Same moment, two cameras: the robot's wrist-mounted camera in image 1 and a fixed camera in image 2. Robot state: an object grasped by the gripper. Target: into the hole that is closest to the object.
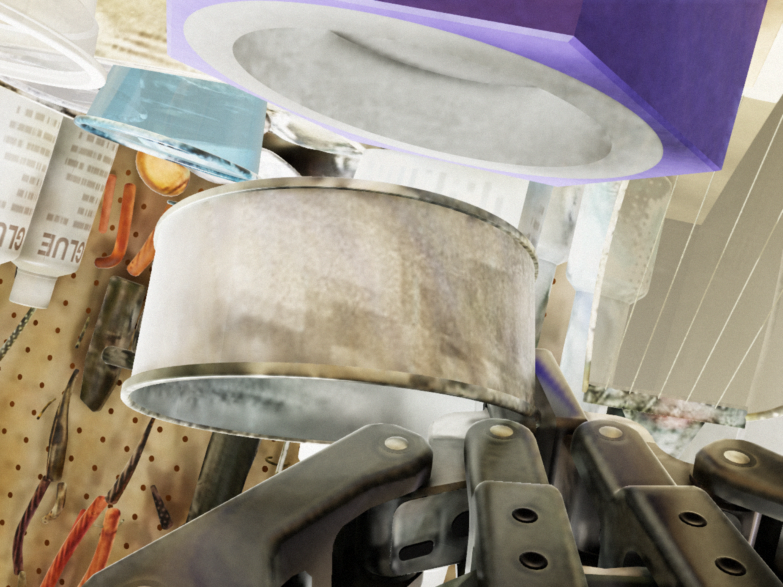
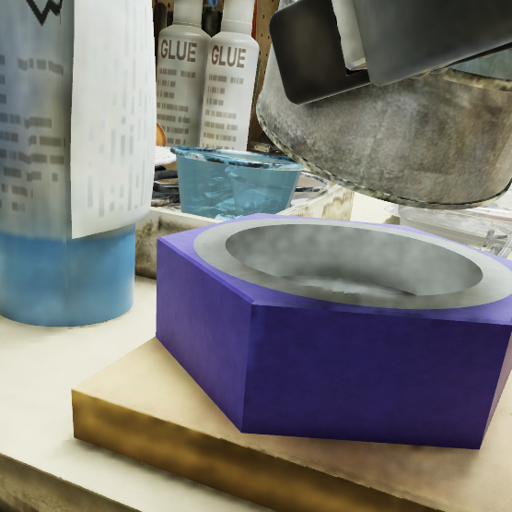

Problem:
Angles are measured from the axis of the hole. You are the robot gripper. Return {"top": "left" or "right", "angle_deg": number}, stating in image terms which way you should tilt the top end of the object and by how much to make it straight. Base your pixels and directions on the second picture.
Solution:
{"top": "left", "angle_deg": 11}

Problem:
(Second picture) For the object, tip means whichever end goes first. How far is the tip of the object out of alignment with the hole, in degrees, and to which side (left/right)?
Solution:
11 degrees, left

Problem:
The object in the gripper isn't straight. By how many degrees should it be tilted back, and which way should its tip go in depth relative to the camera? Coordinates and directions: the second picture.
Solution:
20°, tip toward the camera

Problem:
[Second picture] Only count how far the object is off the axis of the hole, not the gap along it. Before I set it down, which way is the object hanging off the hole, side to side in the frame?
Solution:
Right

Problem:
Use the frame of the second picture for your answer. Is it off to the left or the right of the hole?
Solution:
right

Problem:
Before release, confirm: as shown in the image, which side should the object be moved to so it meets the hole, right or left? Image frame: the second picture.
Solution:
Left

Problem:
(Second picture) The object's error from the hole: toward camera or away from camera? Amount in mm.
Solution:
Away from camera, 5.0 mm.

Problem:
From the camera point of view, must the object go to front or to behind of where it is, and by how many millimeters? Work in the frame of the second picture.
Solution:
To front, 5.0 mm

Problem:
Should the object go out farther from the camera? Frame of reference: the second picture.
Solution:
No
